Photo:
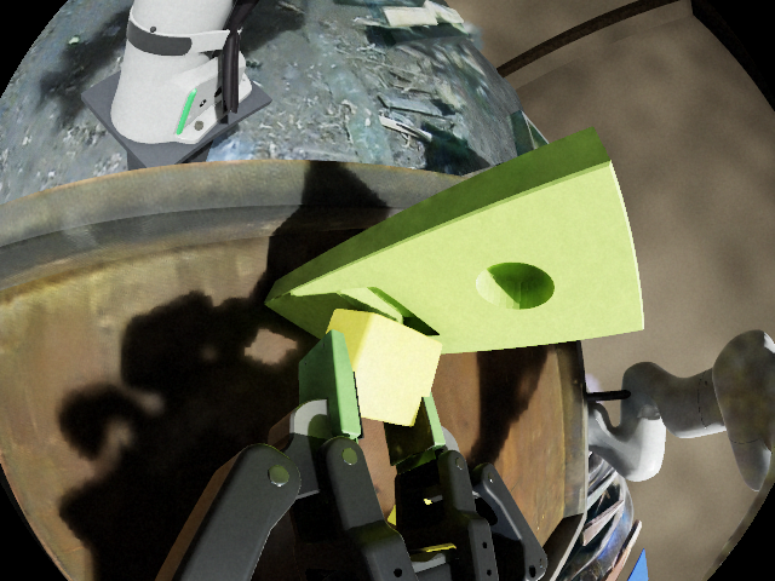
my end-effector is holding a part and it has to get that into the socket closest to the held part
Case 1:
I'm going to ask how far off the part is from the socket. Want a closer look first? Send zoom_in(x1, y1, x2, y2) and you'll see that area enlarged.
zoom_in(280, 280, 520, 520)
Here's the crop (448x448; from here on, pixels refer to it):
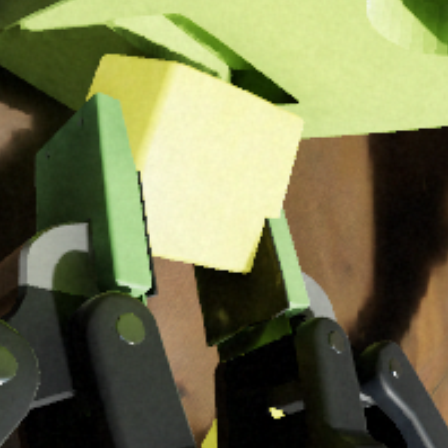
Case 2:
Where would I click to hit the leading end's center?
x=206, y=85
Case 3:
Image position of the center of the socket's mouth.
x=203, y=64
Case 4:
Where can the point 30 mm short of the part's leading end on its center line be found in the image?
x=164, y=232
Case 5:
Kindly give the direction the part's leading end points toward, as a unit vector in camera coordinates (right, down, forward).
[0.27, -0.92, 0.30]
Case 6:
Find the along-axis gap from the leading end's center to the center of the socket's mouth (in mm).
5.2 mm
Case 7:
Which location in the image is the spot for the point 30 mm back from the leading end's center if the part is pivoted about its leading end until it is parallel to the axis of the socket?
x=158, y=229
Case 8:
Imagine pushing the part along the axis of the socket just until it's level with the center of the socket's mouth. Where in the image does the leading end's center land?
x=213, y=63
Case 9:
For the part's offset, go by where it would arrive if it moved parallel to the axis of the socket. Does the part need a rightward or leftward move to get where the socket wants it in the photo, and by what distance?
Leftward, 2.0 mm
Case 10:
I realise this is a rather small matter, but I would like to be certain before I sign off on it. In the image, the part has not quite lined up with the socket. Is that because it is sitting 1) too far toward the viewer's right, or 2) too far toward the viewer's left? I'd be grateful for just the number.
1
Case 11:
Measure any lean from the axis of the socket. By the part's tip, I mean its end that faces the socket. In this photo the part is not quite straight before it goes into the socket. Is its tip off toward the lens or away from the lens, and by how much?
Toward the lens, 12.0°
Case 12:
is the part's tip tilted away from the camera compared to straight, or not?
no
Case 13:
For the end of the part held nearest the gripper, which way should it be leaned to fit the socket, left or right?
left
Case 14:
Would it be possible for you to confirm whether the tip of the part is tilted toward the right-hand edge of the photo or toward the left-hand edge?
It is tilted toward the left-hand edge.
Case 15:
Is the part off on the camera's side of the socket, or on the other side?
the camera's side
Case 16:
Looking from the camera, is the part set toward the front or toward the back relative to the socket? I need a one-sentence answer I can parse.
It is set toward the front.
